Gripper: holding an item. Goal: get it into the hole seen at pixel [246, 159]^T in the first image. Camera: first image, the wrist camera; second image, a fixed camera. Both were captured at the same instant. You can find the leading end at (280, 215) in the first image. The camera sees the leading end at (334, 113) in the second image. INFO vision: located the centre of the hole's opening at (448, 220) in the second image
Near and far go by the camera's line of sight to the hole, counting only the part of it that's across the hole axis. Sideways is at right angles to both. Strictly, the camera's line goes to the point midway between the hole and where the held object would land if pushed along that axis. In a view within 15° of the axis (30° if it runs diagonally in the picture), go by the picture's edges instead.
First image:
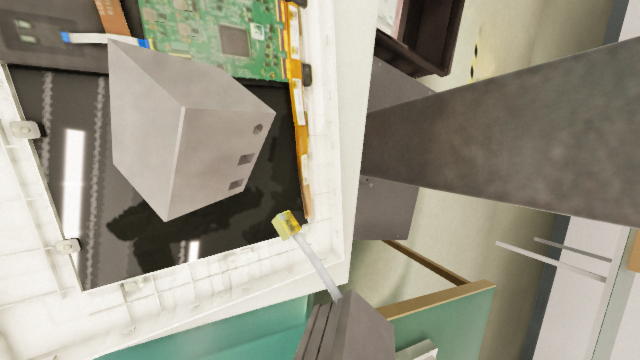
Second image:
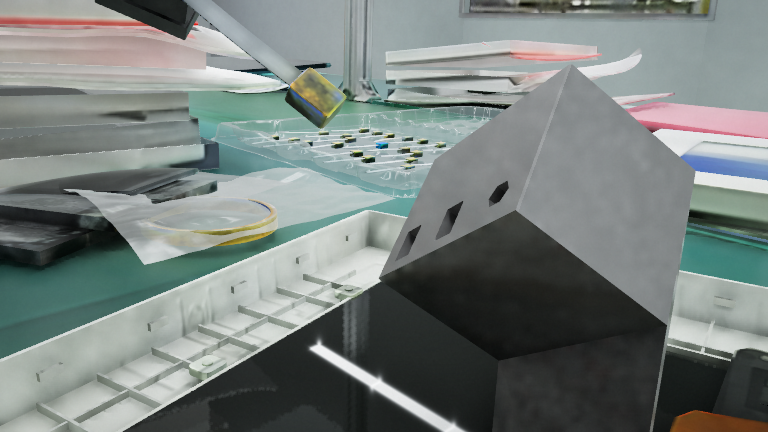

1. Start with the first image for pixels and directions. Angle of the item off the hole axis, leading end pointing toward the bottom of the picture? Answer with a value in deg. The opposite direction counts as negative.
-14
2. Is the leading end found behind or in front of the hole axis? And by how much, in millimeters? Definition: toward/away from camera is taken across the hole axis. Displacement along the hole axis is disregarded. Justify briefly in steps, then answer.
The first image: leading end at (280, 215), hole at (246, 159)
The second image: leading end at (334, 113), hole at (448, 220)
Let g be the gap along the axis, d the offset away from the first image's camera, and s the offset downward in the first image
s ≈ 8.7 mm
In the first image it looks 28.5 mm out along the axis: 0.86 g + 0.51 d - 0.02 s = 28.5
In the second image it looks -4.6 mm across the axis (down is positive): 0.99 d - 0.12 s = -4.6
Solving: g = 35.5 mm, d = -3.6 mm
Answer: in front, 3.6 mm
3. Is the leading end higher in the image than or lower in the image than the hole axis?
lower
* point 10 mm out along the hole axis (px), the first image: (259, 170)
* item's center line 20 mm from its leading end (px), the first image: (303, 252)
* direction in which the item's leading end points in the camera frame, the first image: [-0.57, -0.78, 0.25]
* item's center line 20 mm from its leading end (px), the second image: (268, 59)
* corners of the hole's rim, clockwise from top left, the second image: (447, 209), (464, 200), (450, 233), (433, 241)
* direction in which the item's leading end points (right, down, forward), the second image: [0.78, 0.63, 0.02]
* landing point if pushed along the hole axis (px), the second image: (450, 199)
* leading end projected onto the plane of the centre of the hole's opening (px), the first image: (230, 168)
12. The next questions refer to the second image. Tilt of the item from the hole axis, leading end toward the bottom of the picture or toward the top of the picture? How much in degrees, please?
down, 3°
